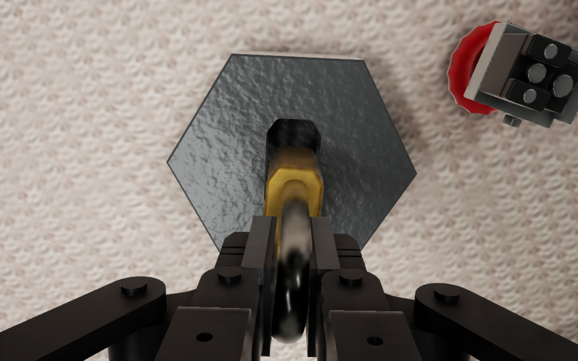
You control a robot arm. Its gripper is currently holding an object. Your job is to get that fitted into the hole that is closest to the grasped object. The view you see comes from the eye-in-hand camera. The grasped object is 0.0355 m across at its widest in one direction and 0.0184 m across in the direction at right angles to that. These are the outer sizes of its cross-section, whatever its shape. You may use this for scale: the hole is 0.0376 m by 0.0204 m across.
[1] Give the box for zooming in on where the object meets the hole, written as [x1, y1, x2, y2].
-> [160, 11, 510, 361]
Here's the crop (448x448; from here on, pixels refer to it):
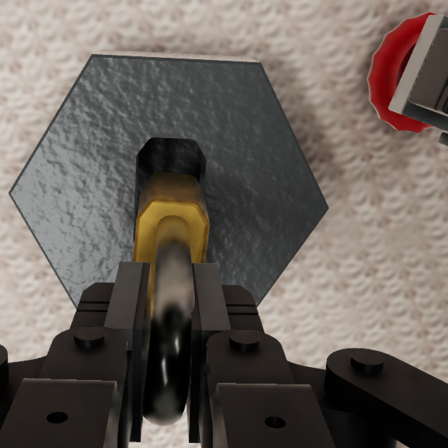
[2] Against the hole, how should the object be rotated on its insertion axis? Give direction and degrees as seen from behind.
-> Anticlockwise 3°
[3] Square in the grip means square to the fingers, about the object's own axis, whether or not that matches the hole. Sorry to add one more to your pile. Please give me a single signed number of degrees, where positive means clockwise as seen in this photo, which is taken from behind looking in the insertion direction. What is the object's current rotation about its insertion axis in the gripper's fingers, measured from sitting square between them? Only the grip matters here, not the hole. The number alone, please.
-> 5
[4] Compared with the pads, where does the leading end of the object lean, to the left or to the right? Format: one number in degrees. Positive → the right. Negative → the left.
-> 0
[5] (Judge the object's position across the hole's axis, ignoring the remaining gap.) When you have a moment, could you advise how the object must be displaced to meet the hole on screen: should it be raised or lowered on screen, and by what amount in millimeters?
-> Raised, 8 mm
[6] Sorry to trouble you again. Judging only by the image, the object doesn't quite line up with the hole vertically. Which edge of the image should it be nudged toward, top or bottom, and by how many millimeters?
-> Top, 8 mm
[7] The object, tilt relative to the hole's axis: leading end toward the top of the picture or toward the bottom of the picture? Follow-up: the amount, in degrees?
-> 1° up
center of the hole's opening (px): (169, 201)
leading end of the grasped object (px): (168, 230)
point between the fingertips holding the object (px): (167, 316)
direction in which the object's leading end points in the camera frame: [0.00, -0.28, 0.96]
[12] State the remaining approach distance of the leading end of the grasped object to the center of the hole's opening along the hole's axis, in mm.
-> Hard to tell from nearly end-on: roughly 0 to 20 mm. A side view would settle it.
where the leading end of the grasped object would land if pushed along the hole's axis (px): (168, 228)
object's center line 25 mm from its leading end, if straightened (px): (168, 257)
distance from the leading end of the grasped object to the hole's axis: 8 mm
